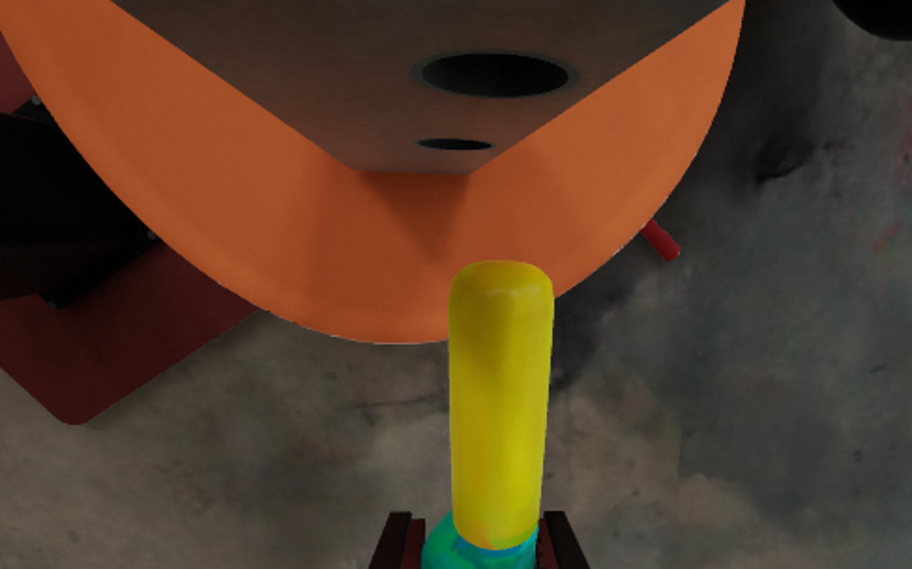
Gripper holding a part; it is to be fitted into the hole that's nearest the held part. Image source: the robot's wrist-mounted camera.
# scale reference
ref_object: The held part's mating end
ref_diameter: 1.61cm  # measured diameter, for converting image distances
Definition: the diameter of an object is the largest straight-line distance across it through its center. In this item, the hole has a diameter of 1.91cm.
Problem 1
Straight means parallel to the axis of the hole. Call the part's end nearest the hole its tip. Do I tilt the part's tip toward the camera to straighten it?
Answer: No.
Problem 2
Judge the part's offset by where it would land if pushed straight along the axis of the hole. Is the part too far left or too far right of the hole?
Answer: right
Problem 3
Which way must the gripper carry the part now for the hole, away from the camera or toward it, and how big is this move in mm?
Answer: Away from the camera, 4 mm.
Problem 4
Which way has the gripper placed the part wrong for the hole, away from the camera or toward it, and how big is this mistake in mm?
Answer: Toward the camera, 4 mm.
